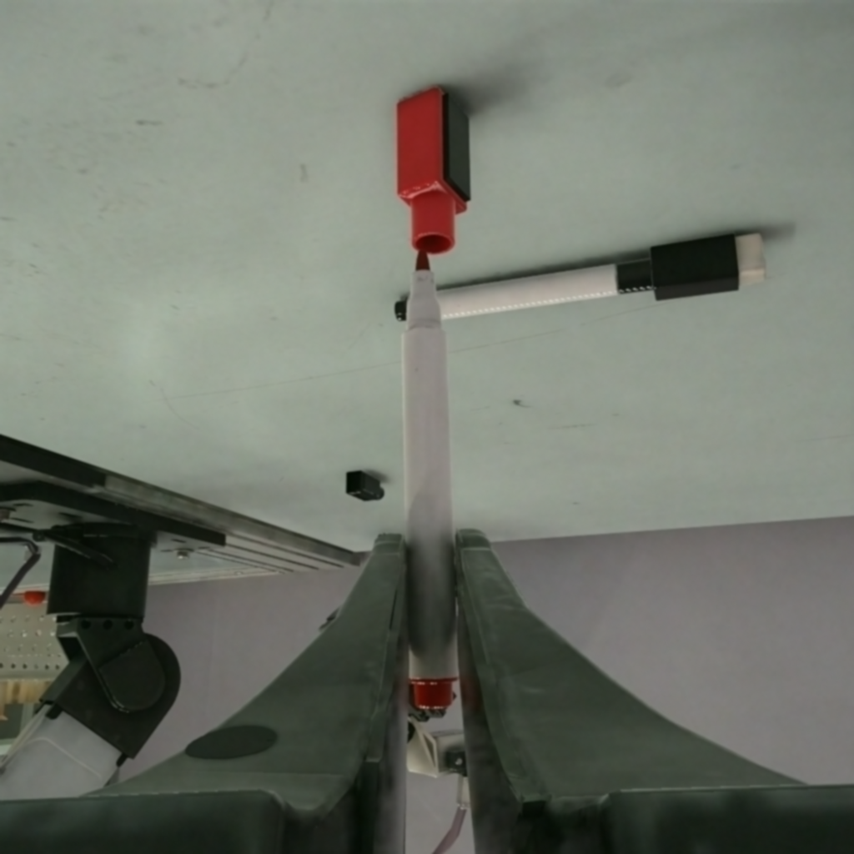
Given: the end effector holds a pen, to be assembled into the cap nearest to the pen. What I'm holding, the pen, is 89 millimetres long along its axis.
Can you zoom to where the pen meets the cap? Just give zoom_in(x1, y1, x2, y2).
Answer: zoom_in(340, 200, 540, 400)
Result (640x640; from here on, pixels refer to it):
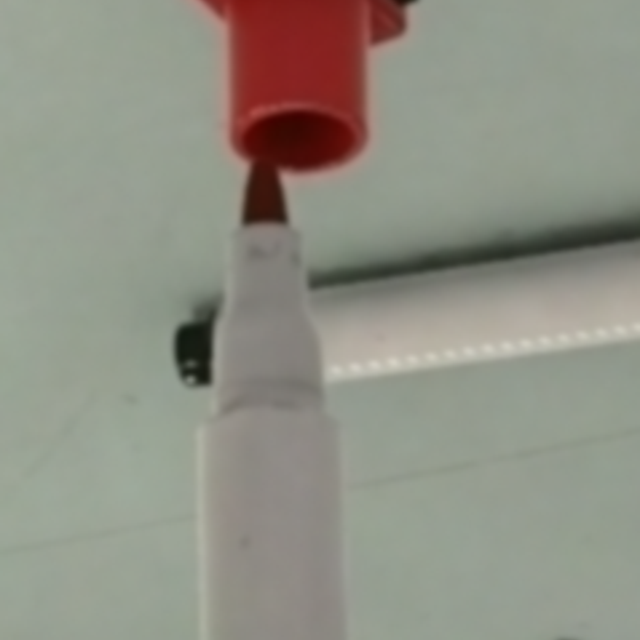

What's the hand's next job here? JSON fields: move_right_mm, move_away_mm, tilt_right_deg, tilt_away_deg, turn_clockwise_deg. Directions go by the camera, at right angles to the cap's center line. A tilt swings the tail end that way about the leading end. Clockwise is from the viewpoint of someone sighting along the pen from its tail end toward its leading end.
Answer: {"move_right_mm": 2.3, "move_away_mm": 1.8, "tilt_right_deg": -1, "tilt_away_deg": -5, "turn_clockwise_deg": 0}

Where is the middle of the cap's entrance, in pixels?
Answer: (298, 140)

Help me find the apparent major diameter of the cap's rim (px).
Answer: 113 px

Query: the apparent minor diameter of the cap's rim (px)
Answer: 59 px

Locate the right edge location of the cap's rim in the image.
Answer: (356, 139)

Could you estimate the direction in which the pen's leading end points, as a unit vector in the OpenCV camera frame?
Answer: [-0.03, -0.97, 0.22]

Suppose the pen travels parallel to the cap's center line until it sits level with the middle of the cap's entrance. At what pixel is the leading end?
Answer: (262, 126)

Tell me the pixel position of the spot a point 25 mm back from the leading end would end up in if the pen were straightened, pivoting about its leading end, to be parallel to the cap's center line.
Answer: (267, 522)

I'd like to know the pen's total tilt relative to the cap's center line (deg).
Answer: 5.1°

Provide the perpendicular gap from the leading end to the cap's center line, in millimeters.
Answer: 2.9 mm
